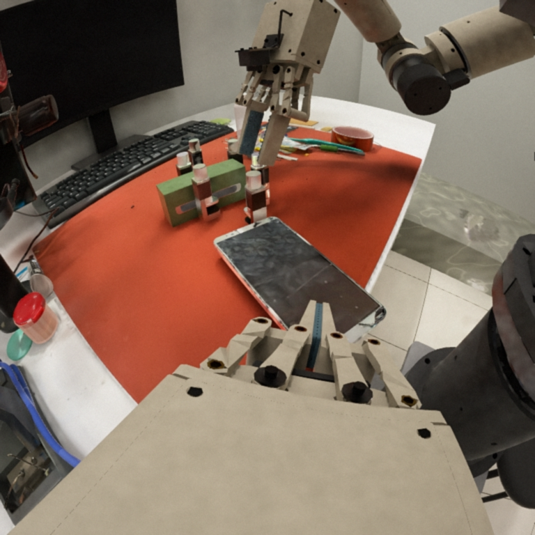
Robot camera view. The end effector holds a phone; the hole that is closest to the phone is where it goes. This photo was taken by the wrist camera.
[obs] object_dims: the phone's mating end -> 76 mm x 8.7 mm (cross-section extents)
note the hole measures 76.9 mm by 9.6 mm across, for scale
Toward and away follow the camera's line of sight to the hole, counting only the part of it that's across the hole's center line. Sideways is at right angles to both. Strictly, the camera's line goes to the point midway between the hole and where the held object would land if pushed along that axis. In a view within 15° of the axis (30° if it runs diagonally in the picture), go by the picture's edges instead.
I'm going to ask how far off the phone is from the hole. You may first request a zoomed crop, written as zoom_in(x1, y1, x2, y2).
zoom_in(90, 150, 420, 480)
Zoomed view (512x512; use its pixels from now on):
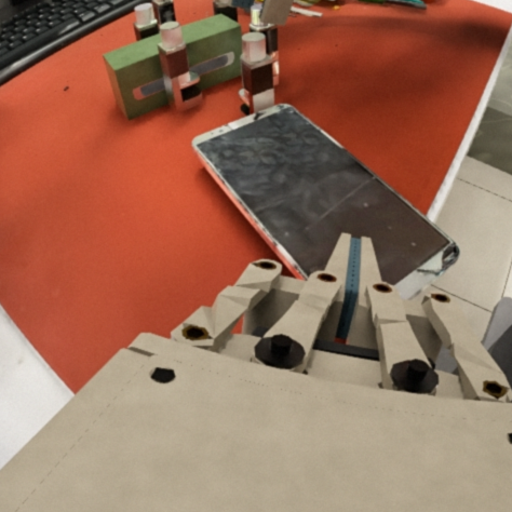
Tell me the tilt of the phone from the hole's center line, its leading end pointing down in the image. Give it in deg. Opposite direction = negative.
-1
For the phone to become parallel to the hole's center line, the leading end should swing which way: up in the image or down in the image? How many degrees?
Down, 1°
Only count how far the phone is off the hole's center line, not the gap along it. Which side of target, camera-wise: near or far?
Far.
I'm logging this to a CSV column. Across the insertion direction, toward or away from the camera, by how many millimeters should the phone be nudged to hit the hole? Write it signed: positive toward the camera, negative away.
3.1
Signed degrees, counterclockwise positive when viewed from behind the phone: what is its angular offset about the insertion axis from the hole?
-2
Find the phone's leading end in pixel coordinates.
(239, 123)
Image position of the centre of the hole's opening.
(185, 74)
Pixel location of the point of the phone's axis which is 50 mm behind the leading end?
(282, 165)
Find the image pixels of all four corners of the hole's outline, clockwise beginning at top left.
(139, 87), (227, 54), (228, 64), (142, 97)
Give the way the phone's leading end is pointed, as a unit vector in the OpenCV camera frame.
[-0.56, -0.58, 0.59]
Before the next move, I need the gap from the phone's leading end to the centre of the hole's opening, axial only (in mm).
77.9 mm
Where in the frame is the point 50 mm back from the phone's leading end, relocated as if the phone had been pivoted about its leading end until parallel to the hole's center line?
(284, 164)
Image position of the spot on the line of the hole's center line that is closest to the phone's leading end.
(237, 121)
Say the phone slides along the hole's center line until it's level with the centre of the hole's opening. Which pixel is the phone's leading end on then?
(188, 76)
